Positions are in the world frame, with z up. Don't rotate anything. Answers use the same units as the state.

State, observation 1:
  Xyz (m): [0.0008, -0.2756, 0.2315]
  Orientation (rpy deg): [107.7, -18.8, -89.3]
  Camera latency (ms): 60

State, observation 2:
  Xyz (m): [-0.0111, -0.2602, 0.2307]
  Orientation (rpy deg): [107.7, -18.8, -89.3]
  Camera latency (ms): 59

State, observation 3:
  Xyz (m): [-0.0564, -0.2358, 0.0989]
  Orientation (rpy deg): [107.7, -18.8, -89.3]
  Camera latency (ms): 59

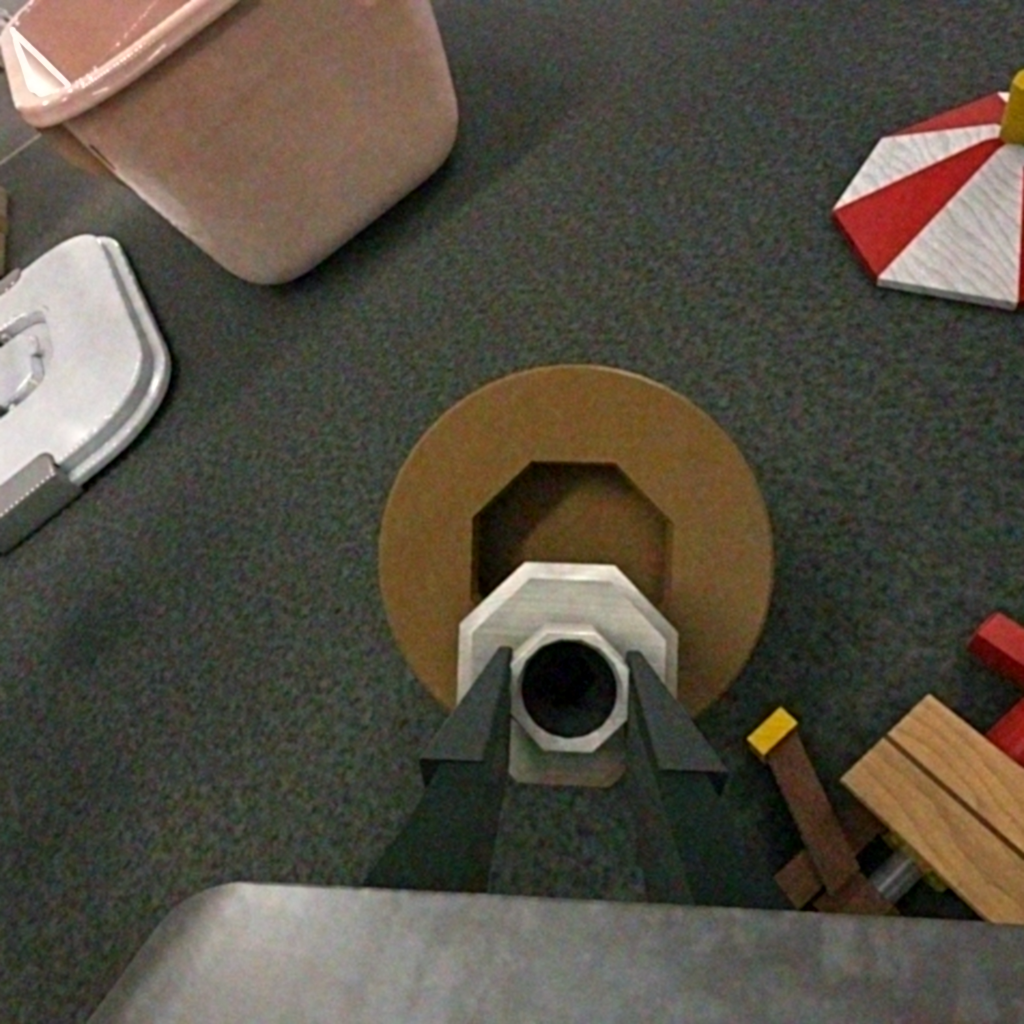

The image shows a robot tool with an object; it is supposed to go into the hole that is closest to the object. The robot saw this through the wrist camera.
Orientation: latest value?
[107.7, -18.8, -89.3]
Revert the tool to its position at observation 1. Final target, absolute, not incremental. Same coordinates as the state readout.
[0.0008, -0.2756, 0.2315]
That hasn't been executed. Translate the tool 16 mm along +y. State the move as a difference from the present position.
[0.0000, 0.0160, 0.0000]
